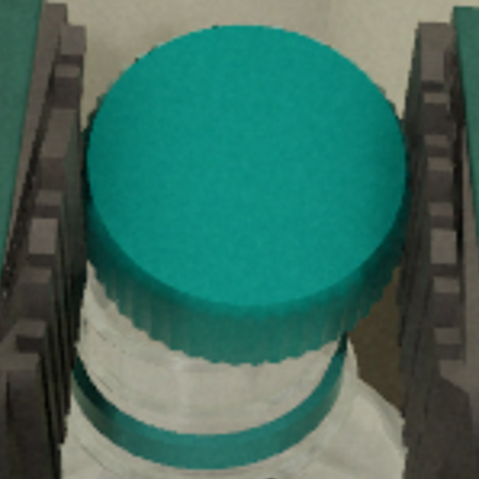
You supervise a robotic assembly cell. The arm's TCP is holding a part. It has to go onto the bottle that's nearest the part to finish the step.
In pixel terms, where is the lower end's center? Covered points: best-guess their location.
[245, 215]

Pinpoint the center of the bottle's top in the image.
[208, 260]

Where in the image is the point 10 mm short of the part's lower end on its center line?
[248, 169]

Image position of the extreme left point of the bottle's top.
[66, 259]

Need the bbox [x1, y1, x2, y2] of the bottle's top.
[68, 168, 344, 366]

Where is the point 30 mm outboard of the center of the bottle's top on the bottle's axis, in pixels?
[207, 26]

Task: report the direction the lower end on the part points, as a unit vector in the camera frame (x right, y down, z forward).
[-0.13, 0.41, 0.90]

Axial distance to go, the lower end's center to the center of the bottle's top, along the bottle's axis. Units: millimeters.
6.4 mm

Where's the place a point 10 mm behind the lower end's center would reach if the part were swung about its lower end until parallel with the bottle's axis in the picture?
[246, 140]

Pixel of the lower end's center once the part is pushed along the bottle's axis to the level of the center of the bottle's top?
[244, 260]

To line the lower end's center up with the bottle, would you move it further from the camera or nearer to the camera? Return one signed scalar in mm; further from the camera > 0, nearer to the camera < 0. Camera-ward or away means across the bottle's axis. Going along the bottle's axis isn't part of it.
-0.1

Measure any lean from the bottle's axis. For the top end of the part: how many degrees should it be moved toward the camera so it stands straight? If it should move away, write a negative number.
-19°

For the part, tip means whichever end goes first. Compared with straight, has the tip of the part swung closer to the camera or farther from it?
farther

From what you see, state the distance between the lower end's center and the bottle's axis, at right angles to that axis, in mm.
3.6
